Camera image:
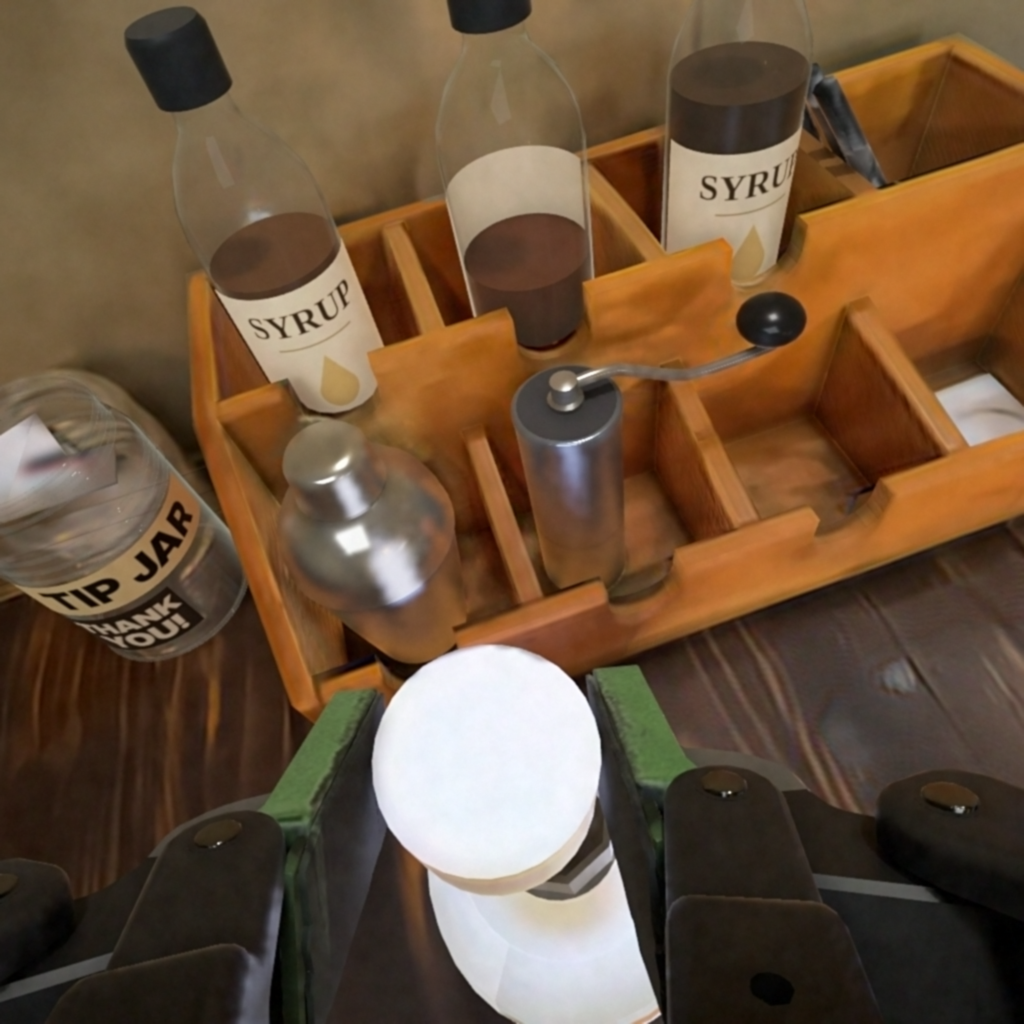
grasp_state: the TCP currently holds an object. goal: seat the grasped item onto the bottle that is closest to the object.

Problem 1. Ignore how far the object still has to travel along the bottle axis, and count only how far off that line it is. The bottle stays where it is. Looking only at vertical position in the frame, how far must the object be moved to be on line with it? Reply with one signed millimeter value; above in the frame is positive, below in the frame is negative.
+1.6 mm
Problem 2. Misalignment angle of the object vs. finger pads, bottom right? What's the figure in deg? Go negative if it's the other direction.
1
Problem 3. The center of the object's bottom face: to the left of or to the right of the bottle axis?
left
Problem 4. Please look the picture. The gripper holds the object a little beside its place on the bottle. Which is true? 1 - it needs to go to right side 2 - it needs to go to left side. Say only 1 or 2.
1
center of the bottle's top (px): [547, 810]
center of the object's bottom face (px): [496, 783]
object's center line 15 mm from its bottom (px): [487, 757]
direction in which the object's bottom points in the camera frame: [0.06, 0.58, 0.81]
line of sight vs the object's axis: 15°
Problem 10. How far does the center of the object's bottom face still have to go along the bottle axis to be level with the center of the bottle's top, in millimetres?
Unclear when looking along the axis: probably 26 to 42 mm. A look from the side would settle it.
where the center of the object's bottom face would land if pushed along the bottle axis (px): [521, 820]
